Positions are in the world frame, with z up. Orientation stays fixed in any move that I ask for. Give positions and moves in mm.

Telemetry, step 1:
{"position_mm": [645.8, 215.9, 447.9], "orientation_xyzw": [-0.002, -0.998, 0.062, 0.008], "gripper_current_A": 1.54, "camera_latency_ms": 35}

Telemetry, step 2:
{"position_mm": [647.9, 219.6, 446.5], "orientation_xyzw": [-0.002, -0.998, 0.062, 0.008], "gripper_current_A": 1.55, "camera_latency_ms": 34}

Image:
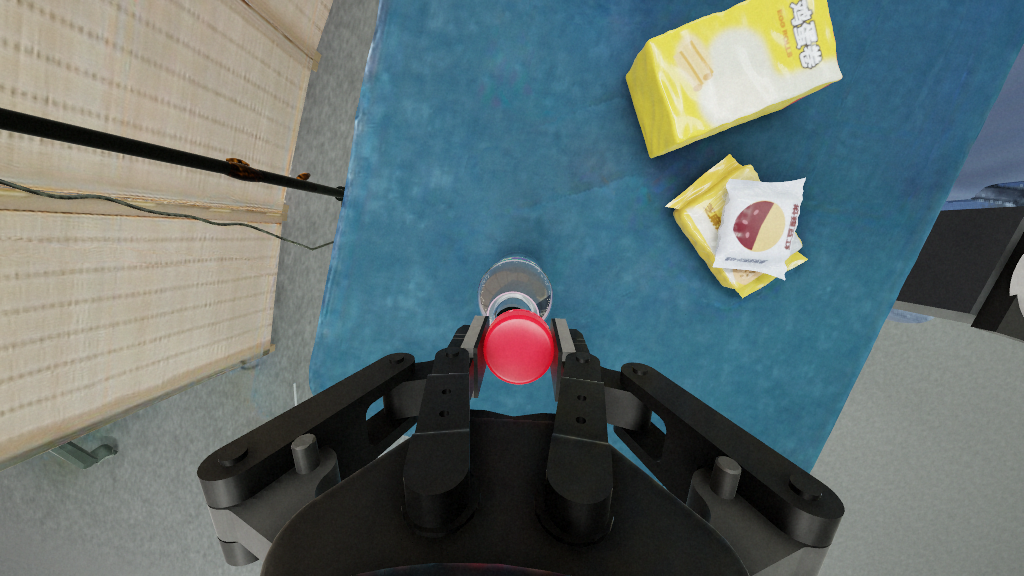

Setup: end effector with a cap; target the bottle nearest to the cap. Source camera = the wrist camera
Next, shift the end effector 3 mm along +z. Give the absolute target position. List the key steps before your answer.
Now at [647.9, 219.6, 446.5]
Move by [0.0, 0.0, 3.0]
x: 647.9 + 0.0 = 647.9
y: 219.6 + 0.0 = 219.6
z: 446.5 + 3.0 = 449.5
Final answer: [647.9, 219.6, 449.5]
